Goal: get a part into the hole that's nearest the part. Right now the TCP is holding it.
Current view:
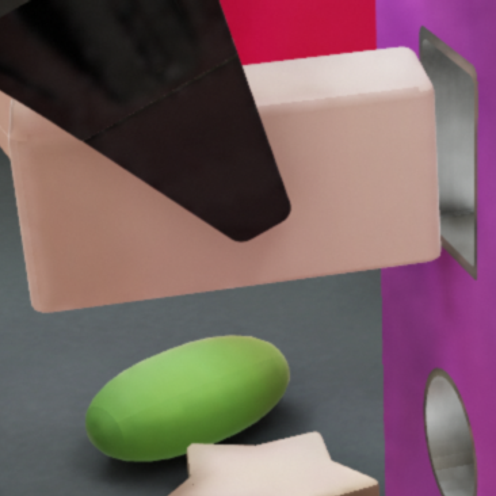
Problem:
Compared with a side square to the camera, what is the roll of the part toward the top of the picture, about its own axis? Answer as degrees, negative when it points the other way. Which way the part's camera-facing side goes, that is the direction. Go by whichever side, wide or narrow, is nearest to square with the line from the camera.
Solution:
-23
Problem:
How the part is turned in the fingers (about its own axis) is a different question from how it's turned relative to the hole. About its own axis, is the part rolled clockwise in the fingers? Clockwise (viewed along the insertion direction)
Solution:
Yes
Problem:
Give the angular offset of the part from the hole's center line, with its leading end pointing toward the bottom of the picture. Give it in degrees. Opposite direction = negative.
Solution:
1
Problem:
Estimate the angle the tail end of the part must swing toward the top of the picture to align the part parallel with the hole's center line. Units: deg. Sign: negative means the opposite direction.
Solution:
-1
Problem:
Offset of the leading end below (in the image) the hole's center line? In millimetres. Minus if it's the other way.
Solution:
0
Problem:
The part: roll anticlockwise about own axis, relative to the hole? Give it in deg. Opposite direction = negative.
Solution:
-1
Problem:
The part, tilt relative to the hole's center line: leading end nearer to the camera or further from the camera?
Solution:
Nearer
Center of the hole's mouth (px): [448, 151]
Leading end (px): [430, 151]
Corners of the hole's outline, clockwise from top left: [421, 33], [474, 79], [474, 271], [423, 217]
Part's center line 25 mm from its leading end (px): [289, 168]
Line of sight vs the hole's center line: 71°
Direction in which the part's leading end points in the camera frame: [0.98, -0.13, 0.17]
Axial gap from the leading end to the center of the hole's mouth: 3 mm
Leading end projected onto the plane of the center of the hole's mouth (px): [447, 148]
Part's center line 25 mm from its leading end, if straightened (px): [294, 170]
